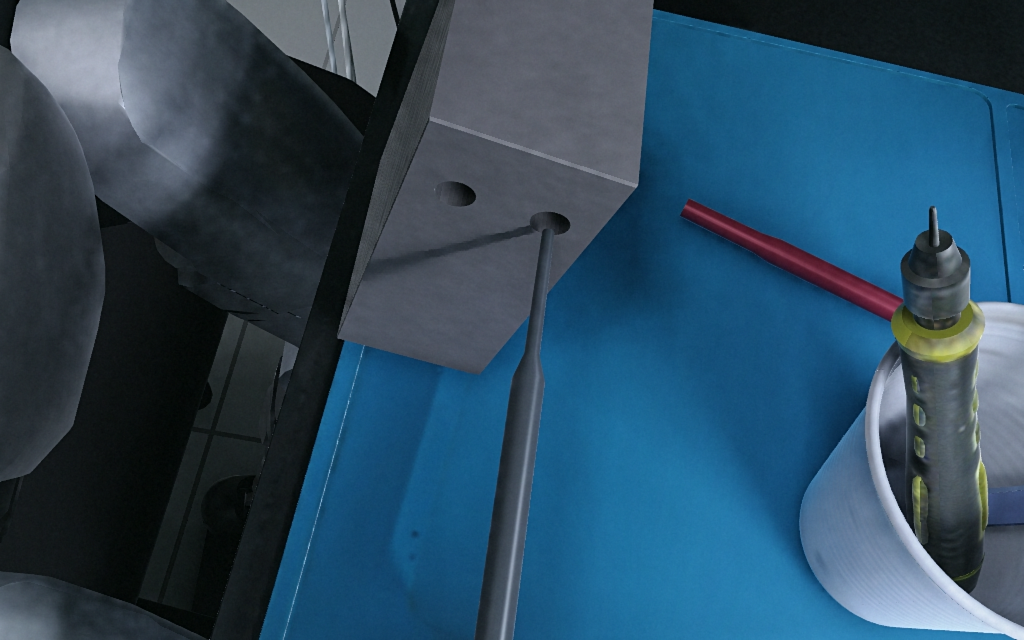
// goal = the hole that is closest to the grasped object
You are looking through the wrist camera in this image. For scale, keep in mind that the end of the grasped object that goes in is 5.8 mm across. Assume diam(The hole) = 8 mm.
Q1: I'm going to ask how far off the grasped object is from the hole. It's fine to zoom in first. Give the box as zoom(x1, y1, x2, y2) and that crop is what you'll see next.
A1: zoom(420, 180, 620, 380)
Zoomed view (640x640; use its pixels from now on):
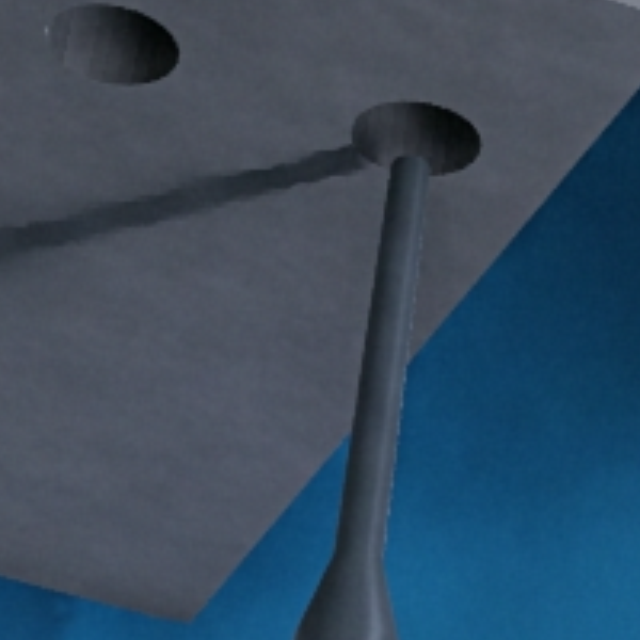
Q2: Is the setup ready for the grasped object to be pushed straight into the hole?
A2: Not yet. Tilt the grasped object's tail end 5° farther from the camera, pivoting on its leading end. Then slide it straight in.
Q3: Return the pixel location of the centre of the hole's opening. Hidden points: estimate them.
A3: (415, 139)
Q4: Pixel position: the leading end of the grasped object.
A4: (410, 167)
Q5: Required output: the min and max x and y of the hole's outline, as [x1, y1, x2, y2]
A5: [350, 101, 481, 176]
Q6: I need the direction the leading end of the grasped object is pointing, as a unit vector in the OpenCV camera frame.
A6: [0.13, -0.83, 0.54]
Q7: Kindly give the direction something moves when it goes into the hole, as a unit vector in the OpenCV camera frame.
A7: [0.13, -0.88, 0.46]
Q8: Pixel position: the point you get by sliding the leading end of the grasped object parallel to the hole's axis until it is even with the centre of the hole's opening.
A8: (414, 141)
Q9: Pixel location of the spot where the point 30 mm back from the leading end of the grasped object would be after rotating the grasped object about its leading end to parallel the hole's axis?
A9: (349, 616)
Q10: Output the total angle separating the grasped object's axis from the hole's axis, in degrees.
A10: 5°
